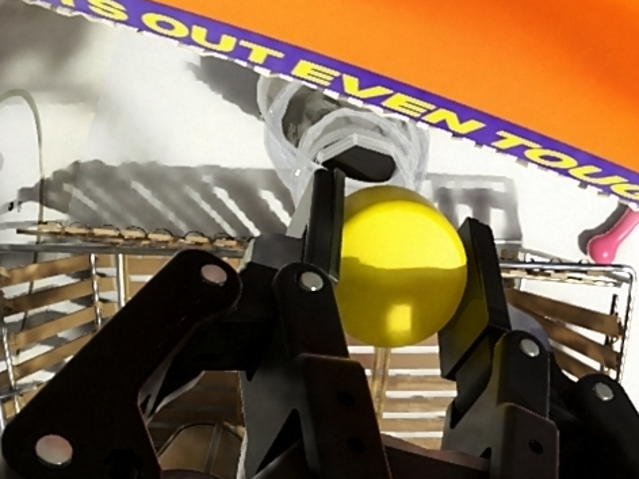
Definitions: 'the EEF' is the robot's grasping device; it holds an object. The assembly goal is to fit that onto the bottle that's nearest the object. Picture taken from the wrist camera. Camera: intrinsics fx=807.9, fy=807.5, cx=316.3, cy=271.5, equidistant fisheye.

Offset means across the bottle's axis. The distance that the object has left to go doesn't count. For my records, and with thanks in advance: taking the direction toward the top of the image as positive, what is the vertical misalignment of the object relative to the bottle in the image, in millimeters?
-8.7 mm
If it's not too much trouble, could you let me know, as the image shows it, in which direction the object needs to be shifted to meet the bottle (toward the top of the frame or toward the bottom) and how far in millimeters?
Toward the top of the frame, 8.7 mm
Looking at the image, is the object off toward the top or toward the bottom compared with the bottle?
It's off toward the bottom of the image.
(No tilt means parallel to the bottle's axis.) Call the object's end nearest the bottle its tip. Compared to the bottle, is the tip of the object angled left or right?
Left.
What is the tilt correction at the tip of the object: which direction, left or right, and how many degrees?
Right, 8°
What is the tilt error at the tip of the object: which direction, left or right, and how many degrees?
Left, 8°
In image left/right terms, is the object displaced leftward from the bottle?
No
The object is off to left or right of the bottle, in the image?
Right
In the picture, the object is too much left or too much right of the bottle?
Too much right
